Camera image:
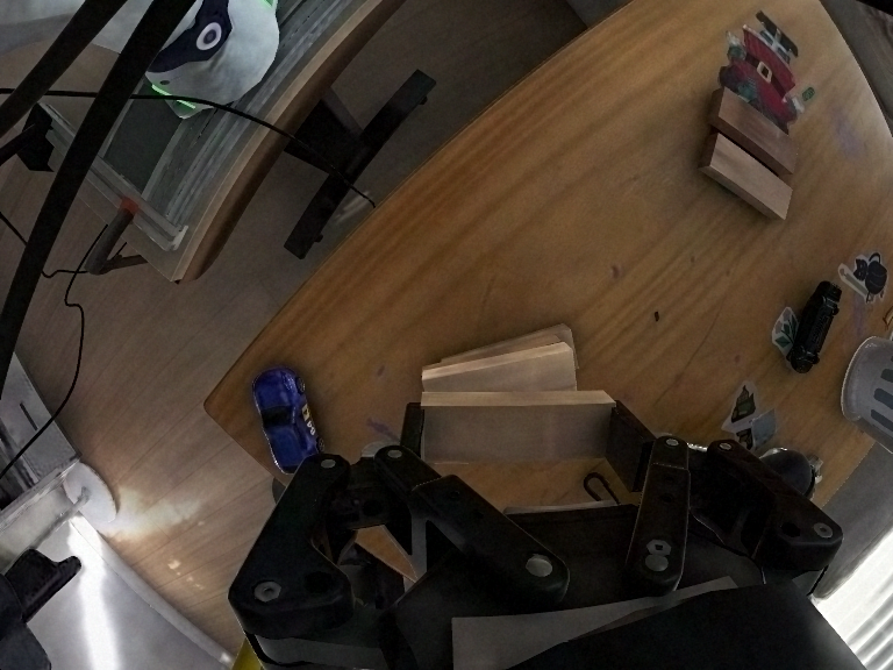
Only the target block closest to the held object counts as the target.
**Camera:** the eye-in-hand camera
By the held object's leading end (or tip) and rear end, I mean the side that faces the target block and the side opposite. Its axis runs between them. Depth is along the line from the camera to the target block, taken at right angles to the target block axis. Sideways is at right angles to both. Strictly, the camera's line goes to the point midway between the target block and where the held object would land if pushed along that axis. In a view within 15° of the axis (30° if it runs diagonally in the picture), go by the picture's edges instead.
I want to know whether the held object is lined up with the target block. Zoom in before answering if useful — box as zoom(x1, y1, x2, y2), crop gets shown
zoom(370, 220, 650, 500)
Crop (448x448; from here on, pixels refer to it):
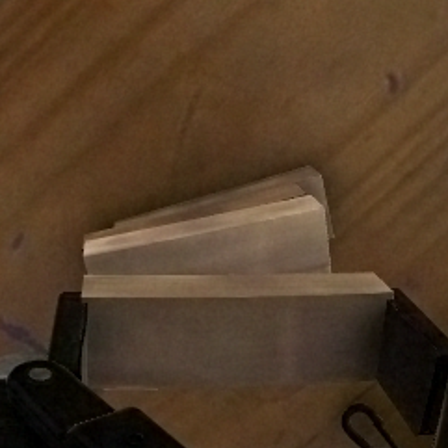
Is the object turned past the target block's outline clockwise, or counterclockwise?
clockwise
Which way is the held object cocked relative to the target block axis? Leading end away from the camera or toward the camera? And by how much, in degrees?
2° away
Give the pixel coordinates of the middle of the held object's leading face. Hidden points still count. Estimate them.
(231, 318)
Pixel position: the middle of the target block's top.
(211, 269)
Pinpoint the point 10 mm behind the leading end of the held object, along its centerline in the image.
(237, 335)
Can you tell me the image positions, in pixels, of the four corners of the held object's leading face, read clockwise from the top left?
(83, 274), (373, 271), (361, 355), (84, 361)
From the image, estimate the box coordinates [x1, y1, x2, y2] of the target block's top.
[81, 205, 333, 329]
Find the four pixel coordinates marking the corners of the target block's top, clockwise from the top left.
(81, 255), (325, 205), (333, 280), (98, 329)
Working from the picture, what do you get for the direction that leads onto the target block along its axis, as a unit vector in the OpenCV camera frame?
[-0.01, -0.25, 0.97]
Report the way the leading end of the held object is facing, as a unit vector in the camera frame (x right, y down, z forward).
[-0.01, -0.22, 0.98]
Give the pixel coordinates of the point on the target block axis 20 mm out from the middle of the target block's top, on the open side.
(221, 295)
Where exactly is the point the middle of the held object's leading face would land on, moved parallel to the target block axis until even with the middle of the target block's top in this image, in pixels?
(211, 268)
